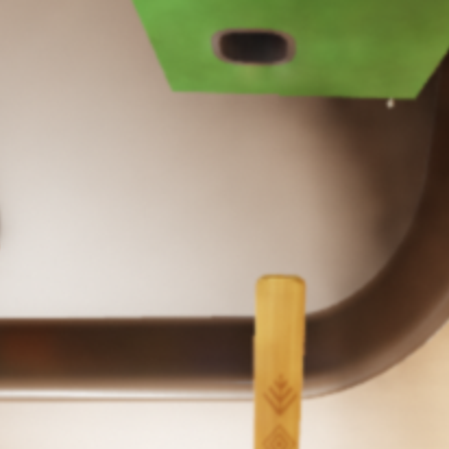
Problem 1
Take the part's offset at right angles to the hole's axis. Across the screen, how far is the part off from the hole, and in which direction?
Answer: 4 mm to the right
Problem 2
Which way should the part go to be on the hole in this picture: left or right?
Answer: left
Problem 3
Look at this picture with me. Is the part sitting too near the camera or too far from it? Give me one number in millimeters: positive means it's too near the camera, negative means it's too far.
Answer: -4 mm
